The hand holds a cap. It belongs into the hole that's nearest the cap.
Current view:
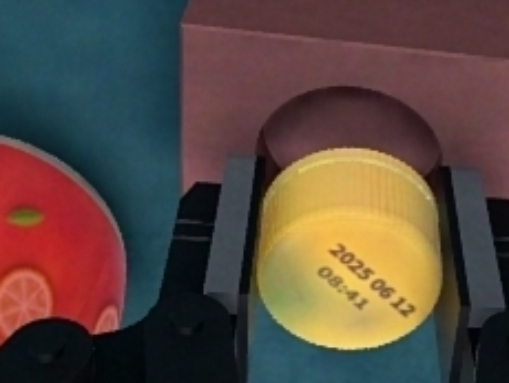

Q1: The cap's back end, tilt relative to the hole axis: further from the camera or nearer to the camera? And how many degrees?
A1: 3° nearer
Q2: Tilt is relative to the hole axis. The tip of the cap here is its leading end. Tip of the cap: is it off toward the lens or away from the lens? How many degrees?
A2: Away from the lens, 3°
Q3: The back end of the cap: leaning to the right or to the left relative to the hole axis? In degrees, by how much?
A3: 5° right
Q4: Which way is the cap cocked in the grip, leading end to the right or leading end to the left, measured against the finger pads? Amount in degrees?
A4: 0°
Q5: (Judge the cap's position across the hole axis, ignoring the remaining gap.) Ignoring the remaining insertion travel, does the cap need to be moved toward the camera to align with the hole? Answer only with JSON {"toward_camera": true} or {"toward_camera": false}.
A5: {"toward_camera": true}
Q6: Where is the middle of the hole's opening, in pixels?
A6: (348, 164)
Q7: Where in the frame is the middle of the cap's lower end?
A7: (349, 219)
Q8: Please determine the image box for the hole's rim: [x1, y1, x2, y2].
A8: [254, 86, 443, 235]
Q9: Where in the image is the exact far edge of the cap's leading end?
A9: (340, 286)
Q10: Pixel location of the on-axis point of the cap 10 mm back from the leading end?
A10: (349, 257)
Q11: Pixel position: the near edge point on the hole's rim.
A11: (357, 86)
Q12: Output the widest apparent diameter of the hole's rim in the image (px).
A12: 190
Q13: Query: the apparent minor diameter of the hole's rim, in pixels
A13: 148
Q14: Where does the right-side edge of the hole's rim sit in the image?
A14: (442, 176)
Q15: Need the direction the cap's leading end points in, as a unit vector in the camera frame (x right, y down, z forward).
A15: [0.03, -0.51, 0.86]
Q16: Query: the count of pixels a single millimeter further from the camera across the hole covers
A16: 4.3
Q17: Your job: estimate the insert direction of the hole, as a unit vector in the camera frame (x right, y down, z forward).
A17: [0.11, -0.54, 0.84]
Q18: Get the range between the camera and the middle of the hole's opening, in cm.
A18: 20.7 cm
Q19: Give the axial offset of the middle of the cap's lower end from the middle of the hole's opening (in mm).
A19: 12.9
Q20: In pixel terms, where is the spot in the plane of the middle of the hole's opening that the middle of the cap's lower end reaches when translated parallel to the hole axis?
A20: (354, 172)
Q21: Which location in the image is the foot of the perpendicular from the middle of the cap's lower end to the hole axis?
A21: (342, 210)
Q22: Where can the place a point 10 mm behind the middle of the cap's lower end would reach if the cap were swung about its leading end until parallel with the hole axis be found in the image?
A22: (344, 259)
